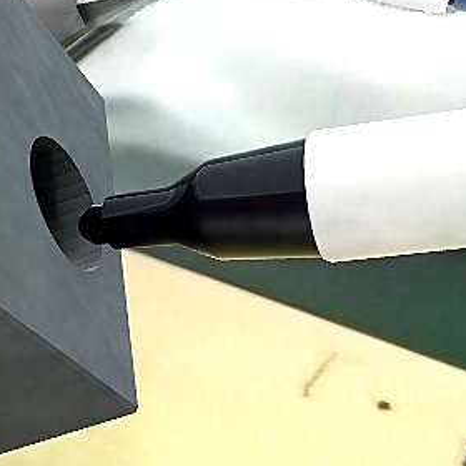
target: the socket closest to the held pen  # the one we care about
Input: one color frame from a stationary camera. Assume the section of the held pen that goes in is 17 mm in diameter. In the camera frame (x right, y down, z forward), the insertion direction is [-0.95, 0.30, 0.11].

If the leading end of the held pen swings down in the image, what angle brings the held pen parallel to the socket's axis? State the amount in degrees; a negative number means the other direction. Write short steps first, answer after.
Leading end at [79, 227]
30 mm back along its center line: [299, 199]
If it were straight, that would be at [291, 157]
The difference has a component of 42.3 px down in the image
At about 7.78 px/mm, that's 42.3 / 7.78 = 5.4 mm
Its back end leans asin(5.4 / 30) = 10° that way, so its leading end points up in the image
Answer: 10
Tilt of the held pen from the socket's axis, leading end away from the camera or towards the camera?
Away
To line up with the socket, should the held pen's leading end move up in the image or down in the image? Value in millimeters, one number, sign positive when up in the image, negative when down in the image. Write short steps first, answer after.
Leading end at [79, 227], socket at [67, 204]
Gap along the axis ≈ 0.9 mm
Pushed straight in, it lands at [73, 229]
Its miss has a component of 25.7 px down in the image
Scale that way ≈ 7.6 px/mm
Offset = 25.7 / 7.6 = 3.4 mm
Answer: 3.4
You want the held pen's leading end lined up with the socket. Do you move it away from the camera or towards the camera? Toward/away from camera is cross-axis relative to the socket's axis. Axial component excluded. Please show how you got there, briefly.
Leading end at [79, 227], socket at [67, 204]
Gap along the axis ≈ 0.9 mm
Pushed straight in, it lands at [73, 229]
Its miss has a component of 3.8 px towards the camera
Scale that way ≈ 2.79 px/mm
Offset = 3.8 / 2.79 = 1.4 mm
Answer: Away
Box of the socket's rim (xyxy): [29, 136, 101, 271]
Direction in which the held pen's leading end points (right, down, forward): [-0.99, 0.11, 0.13]
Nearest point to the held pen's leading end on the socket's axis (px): [74, 201]
